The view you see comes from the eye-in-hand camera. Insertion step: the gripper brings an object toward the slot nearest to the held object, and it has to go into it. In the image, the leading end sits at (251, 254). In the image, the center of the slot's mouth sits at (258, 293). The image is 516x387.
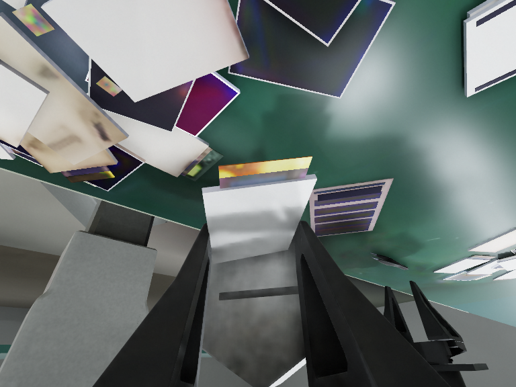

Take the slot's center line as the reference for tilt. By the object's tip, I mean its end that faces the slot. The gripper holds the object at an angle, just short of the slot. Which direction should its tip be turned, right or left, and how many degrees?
Right, 18 degrees
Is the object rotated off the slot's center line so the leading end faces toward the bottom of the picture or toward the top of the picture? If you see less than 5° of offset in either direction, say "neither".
neither
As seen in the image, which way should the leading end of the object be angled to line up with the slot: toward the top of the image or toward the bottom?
top
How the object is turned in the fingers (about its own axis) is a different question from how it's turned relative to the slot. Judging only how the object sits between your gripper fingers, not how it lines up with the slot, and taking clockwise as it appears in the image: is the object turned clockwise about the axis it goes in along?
No
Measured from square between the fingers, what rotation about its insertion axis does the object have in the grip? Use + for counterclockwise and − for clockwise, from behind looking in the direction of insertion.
11°
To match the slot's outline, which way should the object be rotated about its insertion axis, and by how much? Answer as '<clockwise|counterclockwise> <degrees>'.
clockwise 12
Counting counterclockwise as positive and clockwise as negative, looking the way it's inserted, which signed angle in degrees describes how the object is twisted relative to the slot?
12°
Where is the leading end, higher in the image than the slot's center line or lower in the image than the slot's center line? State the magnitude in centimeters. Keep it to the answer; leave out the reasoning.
Higher, 1.98 cm
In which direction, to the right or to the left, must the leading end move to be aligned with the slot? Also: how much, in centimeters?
Right, 0.25 cm
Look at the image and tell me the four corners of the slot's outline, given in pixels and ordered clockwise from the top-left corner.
(219, 292), (299, 285), (300, 293), (218, 300)
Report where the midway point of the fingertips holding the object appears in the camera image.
(254, 228)
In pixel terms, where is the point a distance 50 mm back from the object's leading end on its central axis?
(259, 204)
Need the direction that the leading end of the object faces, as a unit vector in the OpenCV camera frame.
[-0.09, 0.62, 0.78]
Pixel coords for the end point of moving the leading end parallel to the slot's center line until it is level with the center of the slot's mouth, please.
(254, 258)
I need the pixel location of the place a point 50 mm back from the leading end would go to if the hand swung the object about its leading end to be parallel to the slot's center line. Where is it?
(222, 210)
